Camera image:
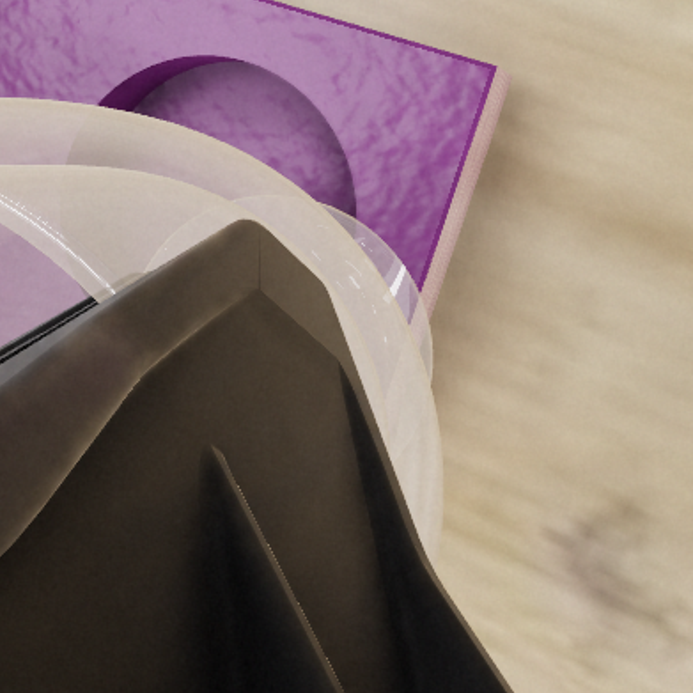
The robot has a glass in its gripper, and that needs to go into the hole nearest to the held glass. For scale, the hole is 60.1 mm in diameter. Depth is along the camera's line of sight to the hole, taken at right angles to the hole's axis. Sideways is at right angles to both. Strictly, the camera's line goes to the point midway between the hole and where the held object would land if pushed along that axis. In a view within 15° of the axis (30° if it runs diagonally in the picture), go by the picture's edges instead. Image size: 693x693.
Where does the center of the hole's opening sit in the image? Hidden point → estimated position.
(201, 212)

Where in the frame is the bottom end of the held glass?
(277, 349)

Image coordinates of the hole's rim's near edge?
(342, 148)

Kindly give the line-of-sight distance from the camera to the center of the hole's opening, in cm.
22.8 cm

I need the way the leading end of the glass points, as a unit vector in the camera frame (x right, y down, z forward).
[0.34, -0.05, 0.94]

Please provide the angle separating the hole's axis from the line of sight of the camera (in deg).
18.6°

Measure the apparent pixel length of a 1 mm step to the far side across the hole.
4.9

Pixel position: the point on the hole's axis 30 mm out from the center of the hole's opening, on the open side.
(146, 224)

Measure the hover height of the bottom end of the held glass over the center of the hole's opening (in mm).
6 mm

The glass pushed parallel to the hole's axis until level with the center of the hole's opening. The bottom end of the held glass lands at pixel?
(284, 344)

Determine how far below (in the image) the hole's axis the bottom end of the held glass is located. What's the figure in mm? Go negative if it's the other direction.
29

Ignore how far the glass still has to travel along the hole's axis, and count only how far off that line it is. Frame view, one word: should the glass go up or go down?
up

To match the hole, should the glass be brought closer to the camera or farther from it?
Farther

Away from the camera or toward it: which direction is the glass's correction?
Away from the camera.

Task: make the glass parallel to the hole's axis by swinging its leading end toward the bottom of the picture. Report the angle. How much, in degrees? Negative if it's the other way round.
-1.0

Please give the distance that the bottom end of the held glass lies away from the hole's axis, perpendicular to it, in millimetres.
30 mm
